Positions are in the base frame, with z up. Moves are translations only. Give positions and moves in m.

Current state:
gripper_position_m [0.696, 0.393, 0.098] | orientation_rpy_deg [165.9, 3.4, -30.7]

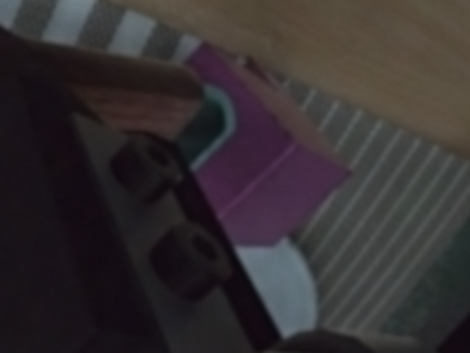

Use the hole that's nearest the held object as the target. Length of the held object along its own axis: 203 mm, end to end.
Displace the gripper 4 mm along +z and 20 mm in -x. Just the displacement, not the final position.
[-0.020, 0.000, 0.004]
